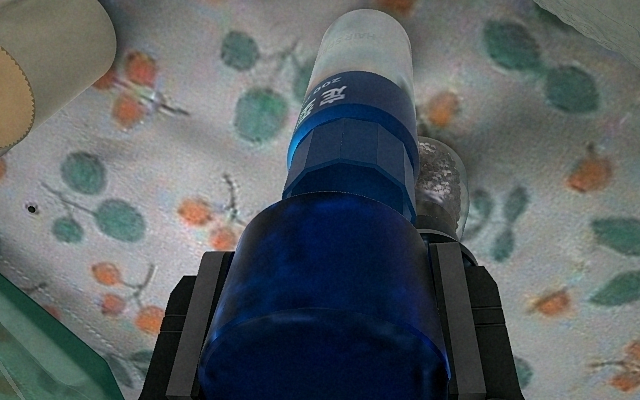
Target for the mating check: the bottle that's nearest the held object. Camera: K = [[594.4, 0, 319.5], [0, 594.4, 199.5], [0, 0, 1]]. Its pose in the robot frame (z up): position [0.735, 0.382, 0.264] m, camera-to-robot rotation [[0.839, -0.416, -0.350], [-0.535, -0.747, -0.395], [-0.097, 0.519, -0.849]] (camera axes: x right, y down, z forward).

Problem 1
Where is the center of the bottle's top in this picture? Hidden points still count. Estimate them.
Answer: (346, 219)

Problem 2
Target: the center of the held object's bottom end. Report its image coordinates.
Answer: (331, 265)

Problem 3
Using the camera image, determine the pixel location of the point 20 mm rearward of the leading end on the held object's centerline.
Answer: (327, 332)

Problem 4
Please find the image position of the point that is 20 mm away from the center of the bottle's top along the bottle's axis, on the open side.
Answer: (342, 259)

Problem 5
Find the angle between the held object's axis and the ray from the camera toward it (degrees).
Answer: 45

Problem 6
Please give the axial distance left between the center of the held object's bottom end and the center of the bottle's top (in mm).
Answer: 37

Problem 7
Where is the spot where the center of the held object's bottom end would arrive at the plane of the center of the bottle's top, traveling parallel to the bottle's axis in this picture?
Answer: (341, 188)

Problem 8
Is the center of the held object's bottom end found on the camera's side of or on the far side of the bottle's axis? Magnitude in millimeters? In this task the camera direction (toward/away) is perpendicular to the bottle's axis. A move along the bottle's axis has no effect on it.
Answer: 10 mm to the camera's side

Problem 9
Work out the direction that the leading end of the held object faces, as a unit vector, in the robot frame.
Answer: [0.04, 0.13, -0.99]

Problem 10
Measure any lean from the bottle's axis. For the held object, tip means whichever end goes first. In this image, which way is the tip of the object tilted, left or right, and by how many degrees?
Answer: Left, 3 degrees

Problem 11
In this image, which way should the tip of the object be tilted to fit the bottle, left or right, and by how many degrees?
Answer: Right, 3 degrees

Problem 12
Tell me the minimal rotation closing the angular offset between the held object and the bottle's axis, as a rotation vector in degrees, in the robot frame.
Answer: [-7, 2, 0]

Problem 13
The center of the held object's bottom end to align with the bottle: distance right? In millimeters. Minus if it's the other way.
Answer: +3

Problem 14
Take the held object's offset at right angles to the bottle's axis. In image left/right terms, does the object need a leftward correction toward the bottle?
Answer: No

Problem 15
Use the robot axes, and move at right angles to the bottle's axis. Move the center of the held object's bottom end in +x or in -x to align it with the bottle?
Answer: -x

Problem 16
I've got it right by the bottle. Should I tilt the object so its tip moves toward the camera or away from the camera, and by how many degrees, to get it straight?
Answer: Tip away from the camera, 7°

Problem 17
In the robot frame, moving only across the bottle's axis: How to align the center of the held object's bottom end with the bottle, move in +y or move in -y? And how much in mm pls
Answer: 10 mm -y
